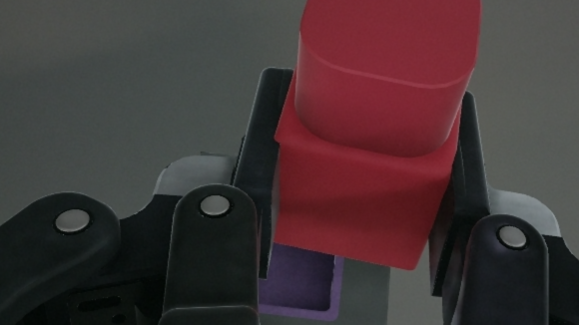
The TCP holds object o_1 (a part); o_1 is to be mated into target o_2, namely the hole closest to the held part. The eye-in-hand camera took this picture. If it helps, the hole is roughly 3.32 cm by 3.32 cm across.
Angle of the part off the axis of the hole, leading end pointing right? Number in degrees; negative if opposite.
-1

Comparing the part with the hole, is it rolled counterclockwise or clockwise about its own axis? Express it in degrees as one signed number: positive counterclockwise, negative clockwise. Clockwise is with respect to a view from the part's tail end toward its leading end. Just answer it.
-5

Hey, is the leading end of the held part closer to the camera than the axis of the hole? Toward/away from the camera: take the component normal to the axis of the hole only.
yes

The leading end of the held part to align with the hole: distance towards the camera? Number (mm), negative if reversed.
-1.8

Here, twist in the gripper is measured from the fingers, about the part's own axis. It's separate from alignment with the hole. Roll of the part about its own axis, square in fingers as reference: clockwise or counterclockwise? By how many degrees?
clockwise, 6°
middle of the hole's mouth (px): (273, 243)
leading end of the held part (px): (355, 193)
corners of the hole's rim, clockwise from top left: (222, 180), (342, 195), (329, 312), (195, 296)
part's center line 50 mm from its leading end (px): (387, 44)
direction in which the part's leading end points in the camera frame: [-0.13, 0.60, 0.79]
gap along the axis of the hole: 32.7 mm
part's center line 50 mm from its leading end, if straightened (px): (384, 45)
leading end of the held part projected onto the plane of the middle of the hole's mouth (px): (343, 255)
